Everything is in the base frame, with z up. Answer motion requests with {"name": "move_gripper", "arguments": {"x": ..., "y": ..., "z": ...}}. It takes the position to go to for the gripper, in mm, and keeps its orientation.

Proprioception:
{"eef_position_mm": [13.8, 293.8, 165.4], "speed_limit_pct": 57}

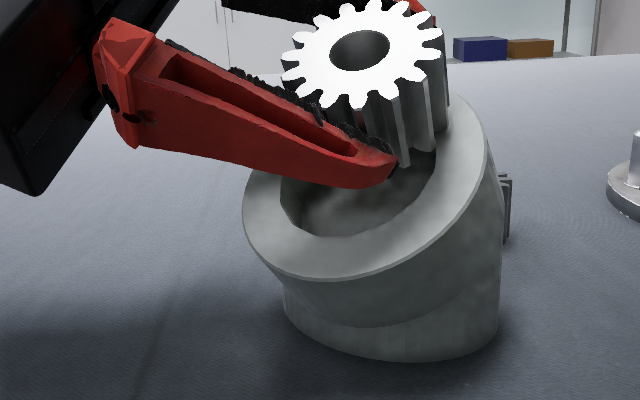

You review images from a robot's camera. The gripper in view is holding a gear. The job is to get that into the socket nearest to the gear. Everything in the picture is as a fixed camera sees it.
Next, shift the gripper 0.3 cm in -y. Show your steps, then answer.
Now at [13.8, 293.8, 165.4]
Move by [0.0, -3.0, 0.0]
x: 13.8 + 0.0 = 13.8
y: 293.8 - 3.0 = 290.8
z: 165.4 + 0.0 = 165.4
=> {"name": "move_gripper", "arguments": {"x": 13.8, "y": 290.8, "z": 165.4}}
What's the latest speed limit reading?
57%
